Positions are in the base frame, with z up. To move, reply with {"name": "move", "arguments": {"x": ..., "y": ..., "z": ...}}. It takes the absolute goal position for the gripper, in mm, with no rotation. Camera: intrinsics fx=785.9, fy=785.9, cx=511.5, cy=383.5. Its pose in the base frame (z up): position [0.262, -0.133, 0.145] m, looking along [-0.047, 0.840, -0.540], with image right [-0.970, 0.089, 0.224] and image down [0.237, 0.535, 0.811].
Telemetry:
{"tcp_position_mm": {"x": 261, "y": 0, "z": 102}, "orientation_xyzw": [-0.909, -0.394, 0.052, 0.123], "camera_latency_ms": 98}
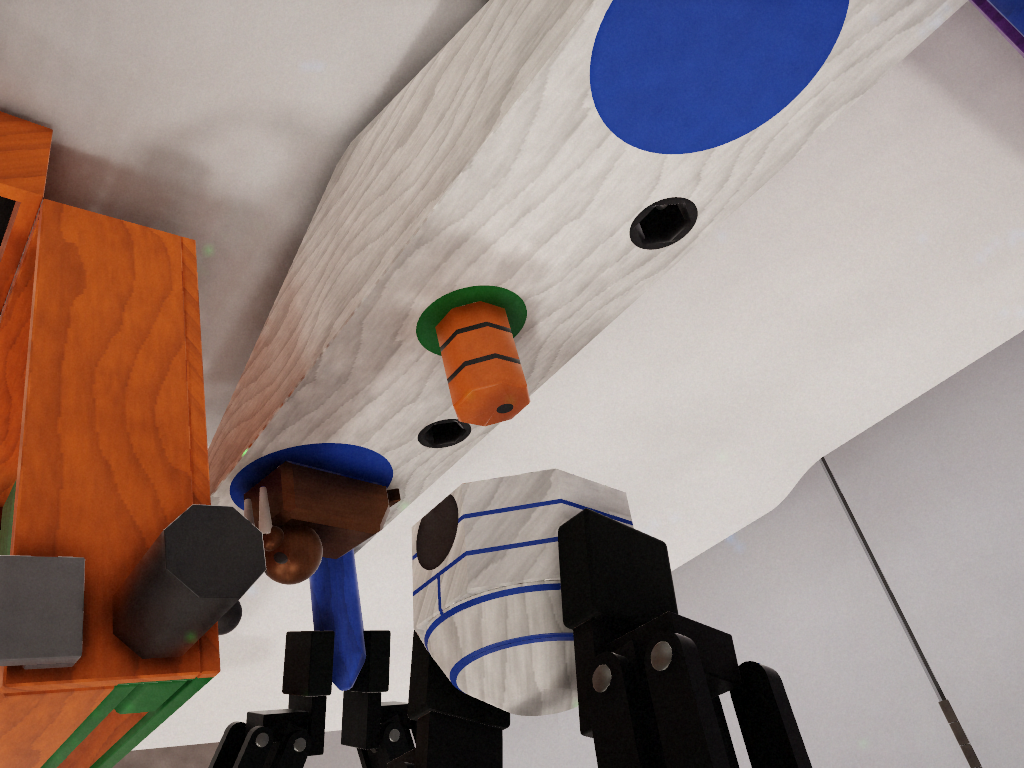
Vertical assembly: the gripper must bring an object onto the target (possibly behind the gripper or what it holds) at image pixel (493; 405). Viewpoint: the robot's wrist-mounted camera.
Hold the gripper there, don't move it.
{"name": "move", "arguments": {"x": 261, "y": 0, "z": 102}}
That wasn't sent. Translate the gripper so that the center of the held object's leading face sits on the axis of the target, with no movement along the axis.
{"name": "move", "arguments": {"x": 261, "y": -2, "z": 102}}
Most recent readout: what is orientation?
[-0.909, -0.394, 0.052, 0.123]
